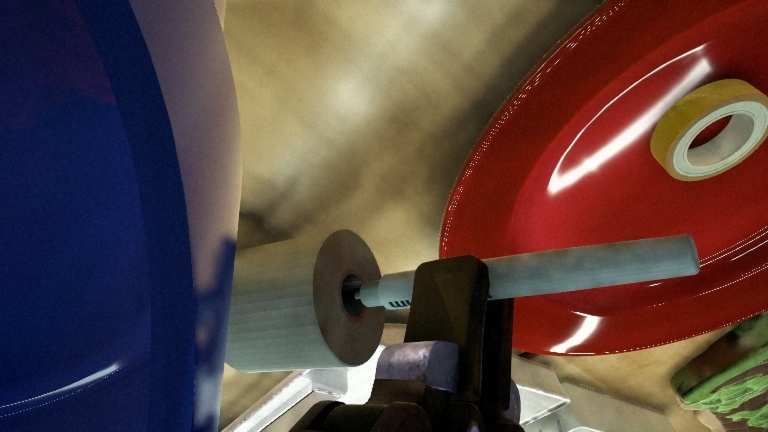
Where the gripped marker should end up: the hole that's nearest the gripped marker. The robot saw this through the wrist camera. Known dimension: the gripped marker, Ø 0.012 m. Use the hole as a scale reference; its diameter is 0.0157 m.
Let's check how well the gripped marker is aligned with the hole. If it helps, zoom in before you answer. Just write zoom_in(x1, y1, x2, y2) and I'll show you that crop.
zoom_in(300, 220, 450, 370)
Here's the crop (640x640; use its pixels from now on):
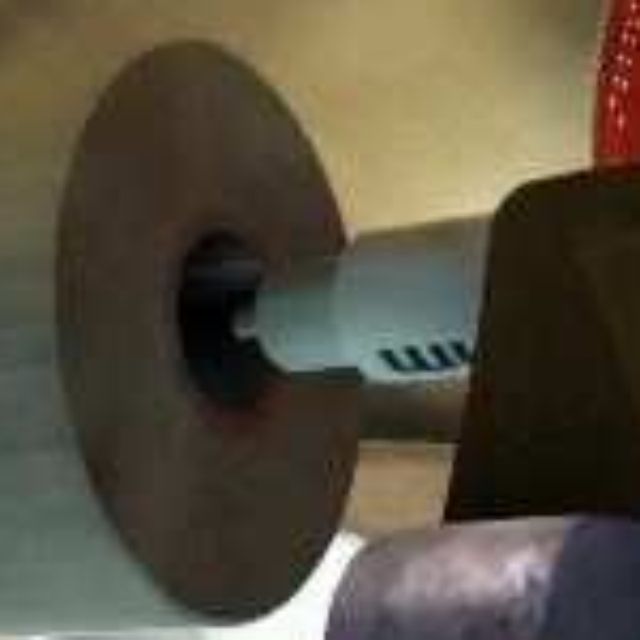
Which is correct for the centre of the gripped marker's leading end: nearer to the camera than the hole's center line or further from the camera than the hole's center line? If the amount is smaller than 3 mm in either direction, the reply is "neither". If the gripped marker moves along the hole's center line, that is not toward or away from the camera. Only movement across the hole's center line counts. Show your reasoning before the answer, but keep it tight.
Leading end at [234, 323], hole at [228, 321]
Gap along the axis ≈ 1.2 mm
Pushed straight in, it lands at [222, 325]
Its miss has a component of 6.3 px nearer to the camera
Scale that way ≈ 6.23 px/mm
Offset = 6.3 / 6.23 = 1.0 mm
=> neither
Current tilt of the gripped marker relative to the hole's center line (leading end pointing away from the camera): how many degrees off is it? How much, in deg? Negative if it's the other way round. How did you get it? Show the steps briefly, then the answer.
If it were straight, the gripped marker would be seen about 58° from end-on
It's seen about 45° from end-on
Its back end leans 58 - 45 = 13° nearer to the camera, so its leading end points further from the camera
=> 13
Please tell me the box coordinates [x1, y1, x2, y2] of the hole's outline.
[176, 229, 275, 415]
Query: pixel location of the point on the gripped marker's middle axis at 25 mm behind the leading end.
[466, 295]
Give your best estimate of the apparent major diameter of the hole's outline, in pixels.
187 px
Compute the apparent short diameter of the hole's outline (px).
97 px
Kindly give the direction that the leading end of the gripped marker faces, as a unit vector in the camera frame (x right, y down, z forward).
[-0.75, 0.20, 0.63]
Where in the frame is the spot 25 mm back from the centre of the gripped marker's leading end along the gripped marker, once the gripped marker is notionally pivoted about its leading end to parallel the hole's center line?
[503, 287]
